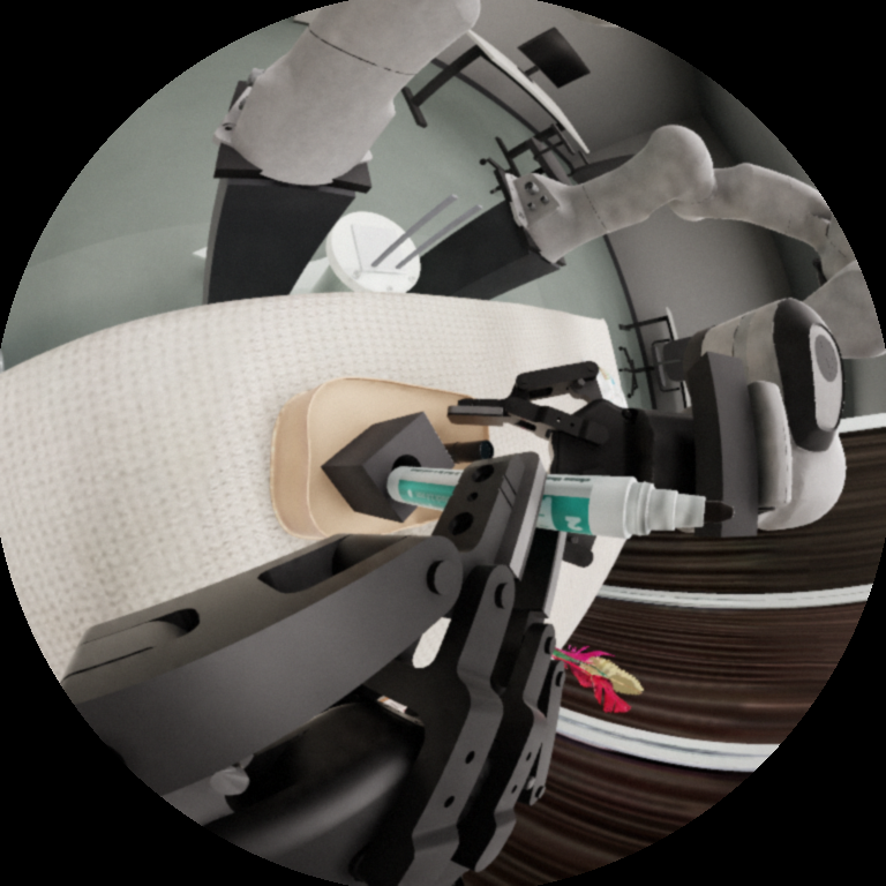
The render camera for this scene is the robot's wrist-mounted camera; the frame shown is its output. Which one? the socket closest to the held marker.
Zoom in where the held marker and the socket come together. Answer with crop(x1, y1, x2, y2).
crop(340, 440, 480, 580)
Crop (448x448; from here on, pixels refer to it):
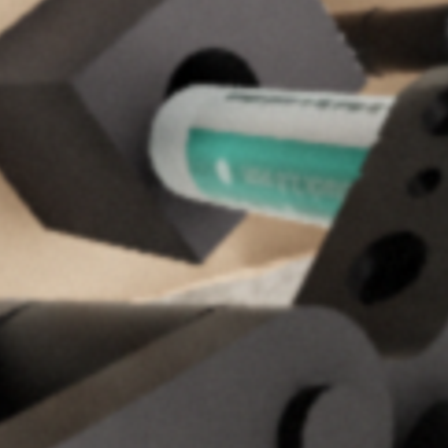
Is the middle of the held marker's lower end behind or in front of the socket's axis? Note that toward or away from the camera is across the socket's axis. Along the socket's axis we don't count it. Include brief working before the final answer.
Leading end at [197, 141], socket at [215, 107]
Gap along the axis ≈ 0.8 mm
Pushed straight in, it lands at [194, 141]
Its miss has a component of 20.4 px toward the viewer
Scale that way ≈ 5.58 px/mm
Offset = 20.4 / 5.58 = 3.7 mm
So: in front
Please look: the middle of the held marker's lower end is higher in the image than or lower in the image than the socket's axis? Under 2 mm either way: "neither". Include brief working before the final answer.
Leading end at [197, 141], socket at [215, 107]
Gap along the axis ≈ 0.8 mm
Pushed straight in, it lands at [194, 141]
Its miss has a component of 34.3 px toward the bottom of the picture
Scale that way ≈ 6.72 px/mm
Offset = 34.3 / 6.72 = 5.1 mm
So: lower
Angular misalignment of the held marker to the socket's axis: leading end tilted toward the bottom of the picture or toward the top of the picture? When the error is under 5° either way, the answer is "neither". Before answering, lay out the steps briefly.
Leading end at [197, 141]
30 mm back along its center line: [332, 160]
If it were straight, that would be at [335, 147]
The difference has a component of 12.3 px toward the bottom of the picture
At about 8.08 px/mm, that's 12.3 / 8.08 = 1.5 mm
Its tail end leans asin(1.5 / 30) = 3° that way, so its leading end points toward the top of the picture
So: neither
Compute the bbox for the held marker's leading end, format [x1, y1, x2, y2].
[148, 85, 243, 197]
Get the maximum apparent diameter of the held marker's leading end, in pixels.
113
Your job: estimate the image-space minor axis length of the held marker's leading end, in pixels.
94
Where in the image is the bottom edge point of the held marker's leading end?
[194, 197]
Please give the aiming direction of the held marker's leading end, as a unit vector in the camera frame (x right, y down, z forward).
[-0.66, 0.03, 0.75]
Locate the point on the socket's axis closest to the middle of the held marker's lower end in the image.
[218, 107]
